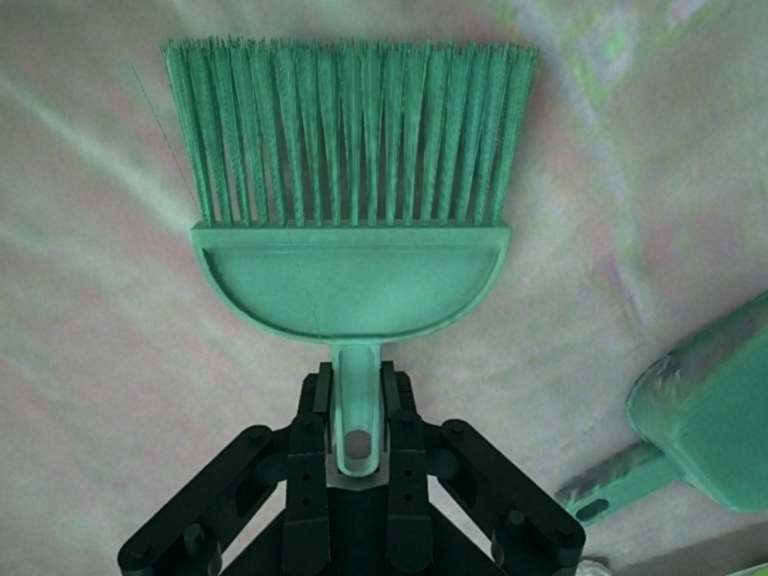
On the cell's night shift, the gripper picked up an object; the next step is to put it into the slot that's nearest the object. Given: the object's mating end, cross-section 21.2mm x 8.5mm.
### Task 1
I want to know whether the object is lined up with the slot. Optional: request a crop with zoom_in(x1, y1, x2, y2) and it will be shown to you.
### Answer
zoom_in(260, 350, 460, 550)
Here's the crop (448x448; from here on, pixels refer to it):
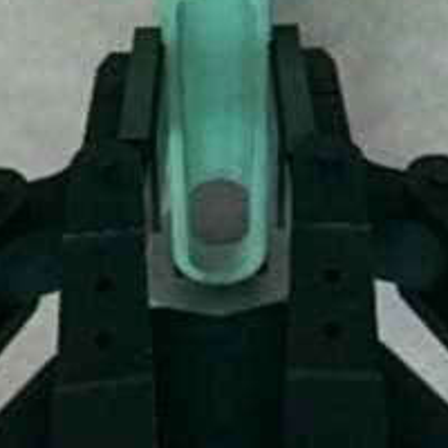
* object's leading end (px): x=220, y=270
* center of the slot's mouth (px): x=220, y=258
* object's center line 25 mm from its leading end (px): x=219, y=189
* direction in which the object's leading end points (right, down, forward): [-0.01, 0.90, 0.44]
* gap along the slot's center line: 1.8 mm
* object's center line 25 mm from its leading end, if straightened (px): x=216, y=191
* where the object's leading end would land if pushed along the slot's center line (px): x=220, y=276

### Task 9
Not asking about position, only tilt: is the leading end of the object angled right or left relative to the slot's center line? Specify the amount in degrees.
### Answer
1.4 deg left

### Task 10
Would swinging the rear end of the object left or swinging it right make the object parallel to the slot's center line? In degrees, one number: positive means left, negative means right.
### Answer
1.4

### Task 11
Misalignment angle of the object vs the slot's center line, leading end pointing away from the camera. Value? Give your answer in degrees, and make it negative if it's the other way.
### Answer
-0.8

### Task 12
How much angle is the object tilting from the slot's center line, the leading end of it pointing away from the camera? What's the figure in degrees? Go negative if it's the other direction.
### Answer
-0.8

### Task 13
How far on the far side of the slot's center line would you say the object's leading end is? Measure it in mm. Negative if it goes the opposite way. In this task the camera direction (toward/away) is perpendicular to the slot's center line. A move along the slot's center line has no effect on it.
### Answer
-5.1
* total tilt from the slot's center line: 1.6 deg
